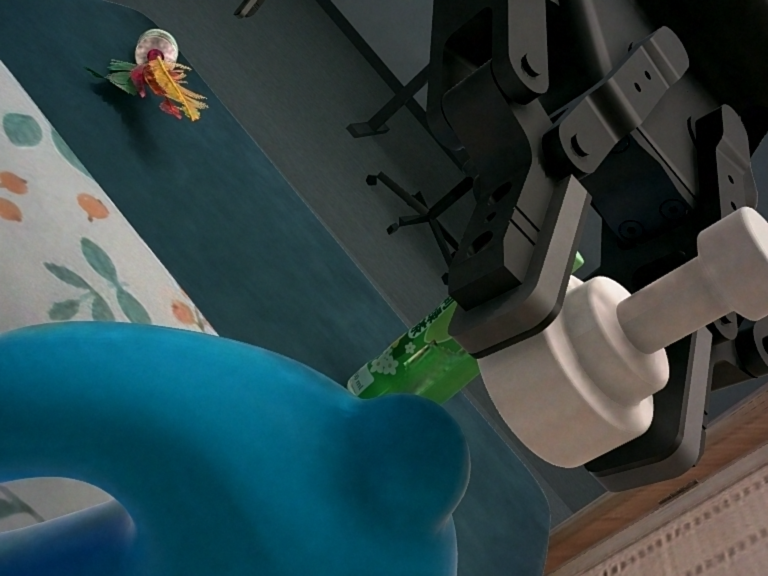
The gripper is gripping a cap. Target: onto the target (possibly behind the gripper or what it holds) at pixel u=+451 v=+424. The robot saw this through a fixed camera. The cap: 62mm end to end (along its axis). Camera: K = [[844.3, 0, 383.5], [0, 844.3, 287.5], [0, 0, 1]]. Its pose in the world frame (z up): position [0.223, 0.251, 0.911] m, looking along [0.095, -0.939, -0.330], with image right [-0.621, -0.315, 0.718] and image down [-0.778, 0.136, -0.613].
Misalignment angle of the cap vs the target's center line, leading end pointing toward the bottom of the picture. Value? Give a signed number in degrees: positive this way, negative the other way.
-6

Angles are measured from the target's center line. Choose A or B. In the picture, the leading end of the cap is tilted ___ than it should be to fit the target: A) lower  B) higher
B

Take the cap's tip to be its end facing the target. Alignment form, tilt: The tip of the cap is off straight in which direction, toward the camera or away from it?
The tip is off straight by 13° away from the camera.

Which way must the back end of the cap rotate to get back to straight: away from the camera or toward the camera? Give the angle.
Away from the camera, 13°

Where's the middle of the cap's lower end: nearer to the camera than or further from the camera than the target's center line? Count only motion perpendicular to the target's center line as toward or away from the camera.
further

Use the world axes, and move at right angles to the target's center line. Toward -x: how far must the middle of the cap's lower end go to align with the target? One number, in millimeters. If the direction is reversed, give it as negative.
-3.7

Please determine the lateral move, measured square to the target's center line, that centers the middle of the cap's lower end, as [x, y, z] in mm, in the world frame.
[3.7, 1.4, 0.0]

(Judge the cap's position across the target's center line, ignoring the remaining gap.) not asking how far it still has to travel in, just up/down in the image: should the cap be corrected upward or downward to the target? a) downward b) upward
b

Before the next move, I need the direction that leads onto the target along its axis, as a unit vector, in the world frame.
[0.00, 0.00, -1.00]

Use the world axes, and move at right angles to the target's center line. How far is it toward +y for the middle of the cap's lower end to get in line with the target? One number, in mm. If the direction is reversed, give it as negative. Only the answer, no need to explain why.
+1.4
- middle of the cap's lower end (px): (533,385)
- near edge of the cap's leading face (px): (495,411)
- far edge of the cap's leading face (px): (564,363)
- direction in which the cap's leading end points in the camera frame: [-0.68, 0.50, 0.54]
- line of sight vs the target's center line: 69 deg
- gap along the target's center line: 18.6 mm
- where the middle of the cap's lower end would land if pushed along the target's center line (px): (464,436)
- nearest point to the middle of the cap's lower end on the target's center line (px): (520,372)
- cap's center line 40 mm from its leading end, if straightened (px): (698,262)
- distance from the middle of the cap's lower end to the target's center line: 3.9 mm
